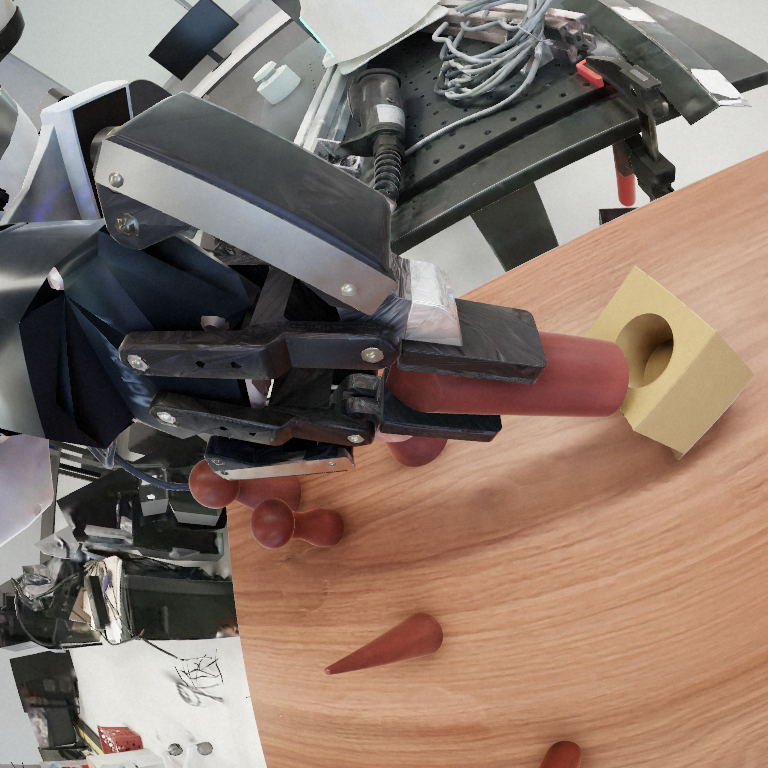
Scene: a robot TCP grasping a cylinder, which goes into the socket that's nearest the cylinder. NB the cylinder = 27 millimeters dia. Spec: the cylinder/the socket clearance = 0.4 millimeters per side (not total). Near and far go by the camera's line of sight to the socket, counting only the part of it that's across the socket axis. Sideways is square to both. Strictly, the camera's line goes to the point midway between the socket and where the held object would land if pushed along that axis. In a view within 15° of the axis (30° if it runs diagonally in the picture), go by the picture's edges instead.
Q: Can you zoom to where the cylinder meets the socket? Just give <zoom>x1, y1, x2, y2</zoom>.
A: <zoom>520, 250, 740, 470</zoom>
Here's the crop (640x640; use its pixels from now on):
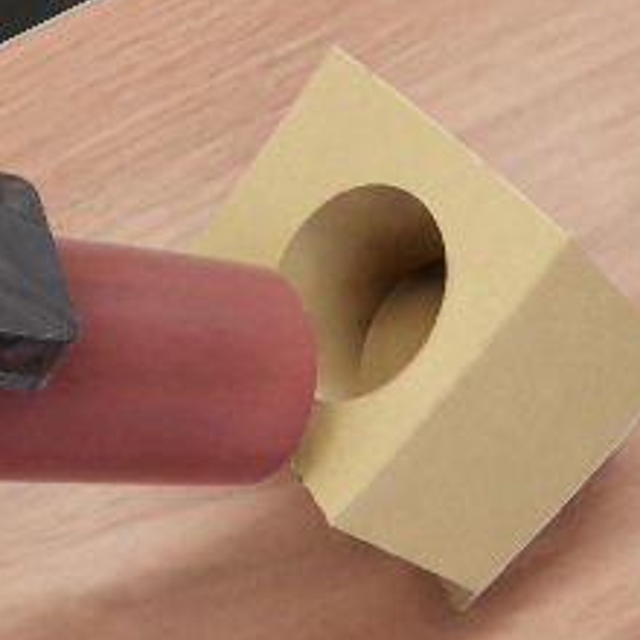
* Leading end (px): (243, 374)
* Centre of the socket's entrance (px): (352, 290)
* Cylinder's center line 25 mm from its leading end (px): (75, 360)
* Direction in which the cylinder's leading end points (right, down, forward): [0.99, 0.05, 0.16]
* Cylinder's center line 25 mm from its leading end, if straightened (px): (102, 301)
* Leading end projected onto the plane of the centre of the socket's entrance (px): (276, 392)
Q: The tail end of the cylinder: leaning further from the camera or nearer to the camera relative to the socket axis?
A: Further
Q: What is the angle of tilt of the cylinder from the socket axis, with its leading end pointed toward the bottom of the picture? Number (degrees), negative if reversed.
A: -17
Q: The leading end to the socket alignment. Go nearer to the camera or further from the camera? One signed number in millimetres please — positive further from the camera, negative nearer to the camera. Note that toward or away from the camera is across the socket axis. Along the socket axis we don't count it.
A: -3.3
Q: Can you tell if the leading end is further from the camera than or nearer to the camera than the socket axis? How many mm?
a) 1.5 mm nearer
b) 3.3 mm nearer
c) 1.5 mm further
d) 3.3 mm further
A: d
